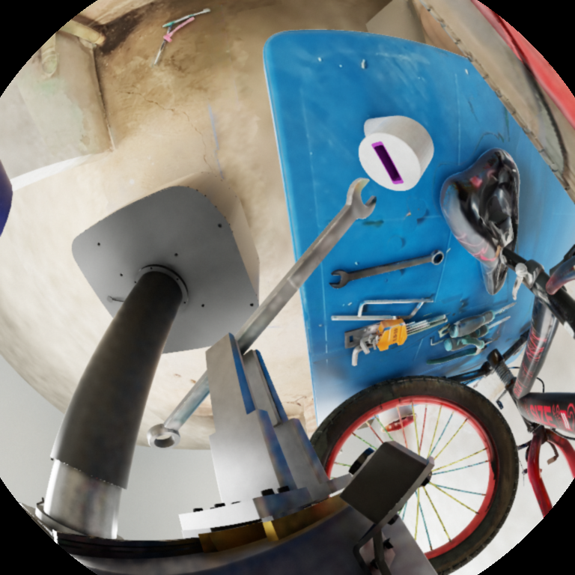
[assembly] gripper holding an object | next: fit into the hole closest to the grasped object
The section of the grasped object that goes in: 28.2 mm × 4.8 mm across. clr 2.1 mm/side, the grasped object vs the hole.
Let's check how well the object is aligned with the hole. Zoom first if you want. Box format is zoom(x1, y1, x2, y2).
zoom(230, 120, 430, 320)
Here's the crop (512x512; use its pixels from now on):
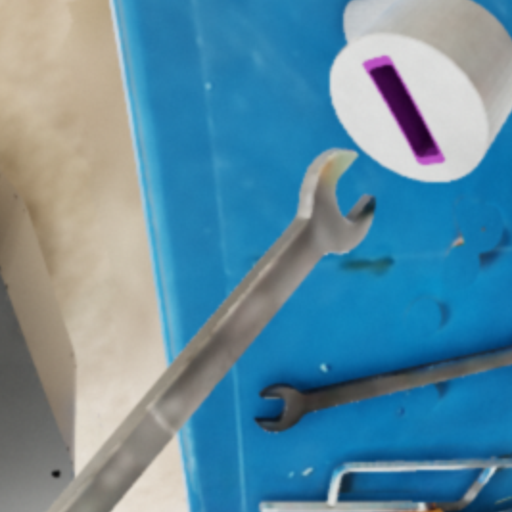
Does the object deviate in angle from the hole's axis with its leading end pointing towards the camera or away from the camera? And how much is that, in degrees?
Towards, 3°
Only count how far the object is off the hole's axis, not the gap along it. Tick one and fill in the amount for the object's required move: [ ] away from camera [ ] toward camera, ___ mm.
Toward camera, 3.2 mm
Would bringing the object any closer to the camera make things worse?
No
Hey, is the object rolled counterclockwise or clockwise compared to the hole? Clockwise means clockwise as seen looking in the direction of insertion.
Clockwise
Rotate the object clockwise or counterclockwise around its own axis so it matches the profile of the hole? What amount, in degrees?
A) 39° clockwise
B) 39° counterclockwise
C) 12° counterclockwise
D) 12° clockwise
C
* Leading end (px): [361, 175]
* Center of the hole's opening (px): [405, 112]
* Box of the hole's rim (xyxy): [367, 63, 440, 157]
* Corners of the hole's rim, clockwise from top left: [367, 69], [391, 63], [440, 154], [417, 157]
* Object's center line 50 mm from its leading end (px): [257, 298]
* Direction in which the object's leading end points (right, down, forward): [0.64, -0.76, 0.13]
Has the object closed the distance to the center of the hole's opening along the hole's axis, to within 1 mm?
No
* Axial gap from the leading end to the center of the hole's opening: 29.7 mm
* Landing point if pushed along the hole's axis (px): [405, 121]
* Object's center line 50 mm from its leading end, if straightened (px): [263, 296]
